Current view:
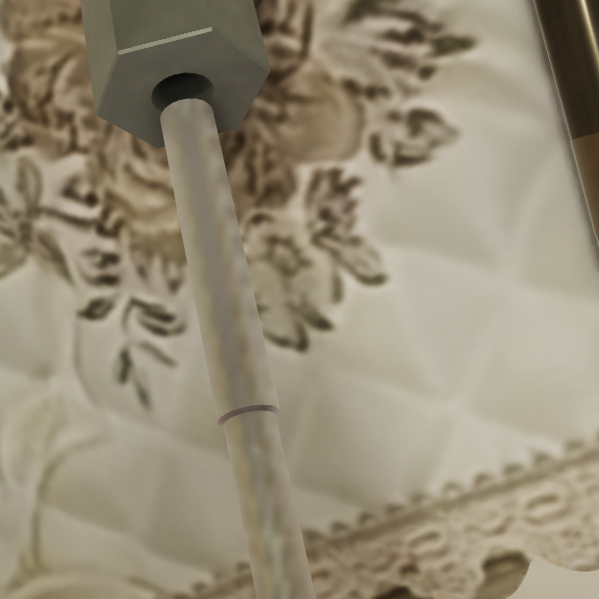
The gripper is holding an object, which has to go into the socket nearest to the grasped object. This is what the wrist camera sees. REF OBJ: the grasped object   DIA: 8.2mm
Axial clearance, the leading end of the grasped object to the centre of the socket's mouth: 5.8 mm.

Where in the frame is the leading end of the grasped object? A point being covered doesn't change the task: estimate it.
(186, 116)

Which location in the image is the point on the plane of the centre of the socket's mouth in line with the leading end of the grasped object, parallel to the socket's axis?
(181, 87)

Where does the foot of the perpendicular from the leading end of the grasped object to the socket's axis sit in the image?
(188, 123)

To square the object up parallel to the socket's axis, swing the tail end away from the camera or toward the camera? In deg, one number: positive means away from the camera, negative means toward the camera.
0

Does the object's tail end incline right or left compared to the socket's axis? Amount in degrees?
Right, 1°

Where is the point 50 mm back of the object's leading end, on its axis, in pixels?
(249, 420)

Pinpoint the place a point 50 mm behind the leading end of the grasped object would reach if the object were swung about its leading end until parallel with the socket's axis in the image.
(244, 422)

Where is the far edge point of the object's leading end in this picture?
(189, 132)

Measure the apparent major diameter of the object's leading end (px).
53 px

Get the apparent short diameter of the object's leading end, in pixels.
33 px

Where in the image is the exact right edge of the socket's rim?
(214, 88)

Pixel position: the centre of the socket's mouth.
(182, 94)

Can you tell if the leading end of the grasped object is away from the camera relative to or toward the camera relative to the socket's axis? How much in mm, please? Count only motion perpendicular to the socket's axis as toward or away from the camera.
Toward, 1.8 mm

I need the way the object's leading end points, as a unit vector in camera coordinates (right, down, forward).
[-0.18, -0.87, 0.45]
